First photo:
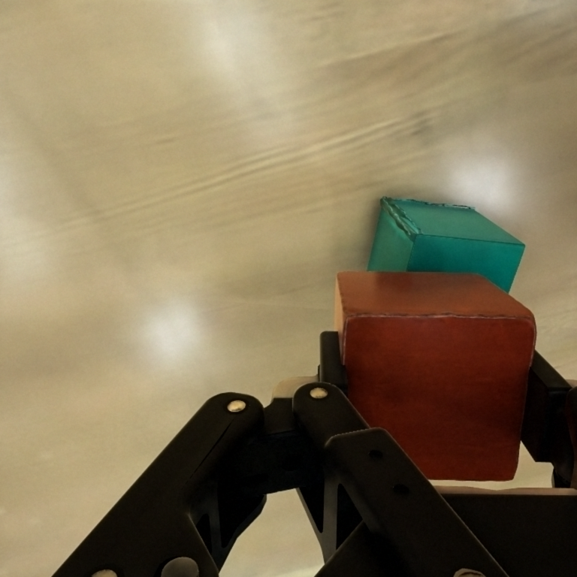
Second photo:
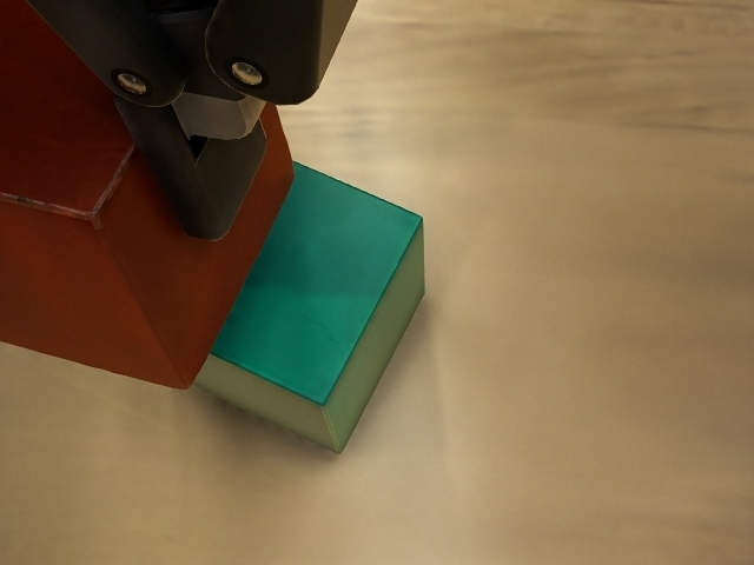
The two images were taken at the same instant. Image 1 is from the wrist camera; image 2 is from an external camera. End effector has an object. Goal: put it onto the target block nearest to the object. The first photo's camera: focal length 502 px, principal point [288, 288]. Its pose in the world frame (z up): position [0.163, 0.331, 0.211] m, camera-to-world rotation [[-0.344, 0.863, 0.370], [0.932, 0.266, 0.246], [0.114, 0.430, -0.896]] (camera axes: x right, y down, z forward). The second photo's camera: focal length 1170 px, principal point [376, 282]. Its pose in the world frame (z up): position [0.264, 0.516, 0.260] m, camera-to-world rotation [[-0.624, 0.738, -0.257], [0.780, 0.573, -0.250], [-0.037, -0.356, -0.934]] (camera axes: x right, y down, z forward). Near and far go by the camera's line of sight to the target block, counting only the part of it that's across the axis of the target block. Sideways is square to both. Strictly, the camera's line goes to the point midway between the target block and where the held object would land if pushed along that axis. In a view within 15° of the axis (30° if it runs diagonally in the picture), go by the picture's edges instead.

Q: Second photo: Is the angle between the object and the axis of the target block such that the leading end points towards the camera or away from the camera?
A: Towards
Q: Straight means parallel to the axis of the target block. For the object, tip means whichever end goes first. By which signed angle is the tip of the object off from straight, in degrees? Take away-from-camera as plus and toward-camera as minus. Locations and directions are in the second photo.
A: -14°
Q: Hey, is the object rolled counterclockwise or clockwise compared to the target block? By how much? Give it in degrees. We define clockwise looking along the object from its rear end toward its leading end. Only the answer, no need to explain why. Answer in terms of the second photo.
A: 8° counterclockwise
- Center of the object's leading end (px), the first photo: [402, 337]
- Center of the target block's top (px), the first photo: [454, 292]
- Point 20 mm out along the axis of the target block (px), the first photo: [477, 317]
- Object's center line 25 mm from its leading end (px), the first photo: [416, 365]
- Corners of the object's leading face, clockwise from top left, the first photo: [335, 270], [479, 271], [465, 400], [331, 397]
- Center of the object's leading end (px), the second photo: [127, 251]
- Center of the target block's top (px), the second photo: [273, 262]
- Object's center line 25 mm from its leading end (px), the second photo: [83, 167]
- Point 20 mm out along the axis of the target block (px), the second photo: [260, 221]
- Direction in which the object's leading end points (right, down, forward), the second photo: [0.13, 0.55, 0.82]
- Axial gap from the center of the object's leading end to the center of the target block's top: 13 mm
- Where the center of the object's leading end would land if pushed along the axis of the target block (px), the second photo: [142, 275]
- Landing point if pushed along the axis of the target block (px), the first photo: [392, 320]
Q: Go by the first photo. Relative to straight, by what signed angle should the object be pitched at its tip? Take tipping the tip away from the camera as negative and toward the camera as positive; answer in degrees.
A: +14°
